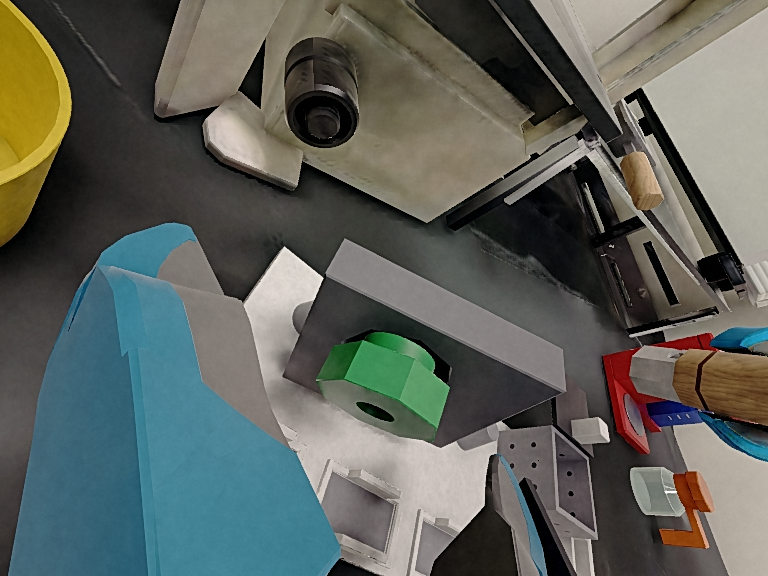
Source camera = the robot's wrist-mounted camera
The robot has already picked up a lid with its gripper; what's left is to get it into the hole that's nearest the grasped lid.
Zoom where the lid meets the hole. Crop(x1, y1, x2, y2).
crop(280, 190, 550, 460)
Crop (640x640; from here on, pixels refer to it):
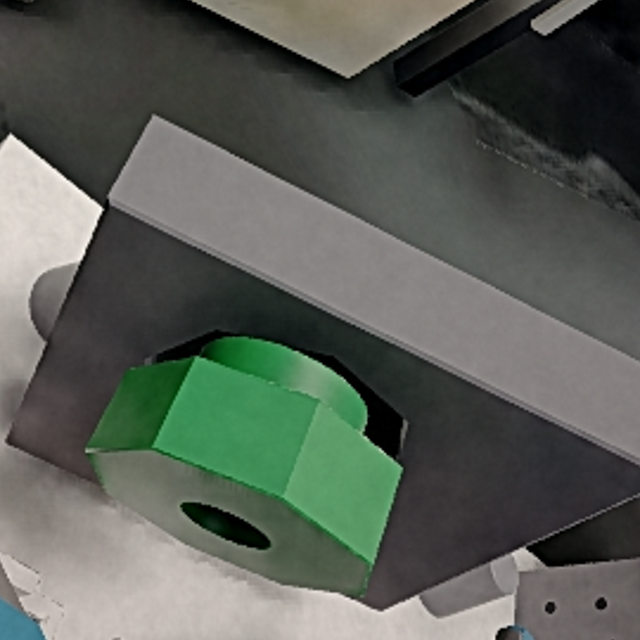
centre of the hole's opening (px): [270, 419]
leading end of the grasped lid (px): [282, 387]
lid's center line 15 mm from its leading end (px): [246, 474]
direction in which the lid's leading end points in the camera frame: [0.38, -0.76, 0.53]
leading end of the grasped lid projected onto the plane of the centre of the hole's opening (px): [288, 364]
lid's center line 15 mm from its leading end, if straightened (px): [257, 472]
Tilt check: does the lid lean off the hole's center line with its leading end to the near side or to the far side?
near side
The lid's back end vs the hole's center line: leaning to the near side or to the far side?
far side
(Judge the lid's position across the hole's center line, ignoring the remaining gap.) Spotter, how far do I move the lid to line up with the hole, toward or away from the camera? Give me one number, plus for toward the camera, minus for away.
-18.3 mm
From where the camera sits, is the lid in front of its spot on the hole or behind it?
in front
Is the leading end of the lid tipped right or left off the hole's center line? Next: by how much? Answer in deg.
6° right
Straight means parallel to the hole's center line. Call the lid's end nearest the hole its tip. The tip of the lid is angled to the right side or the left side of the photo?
It is angled to the right side.
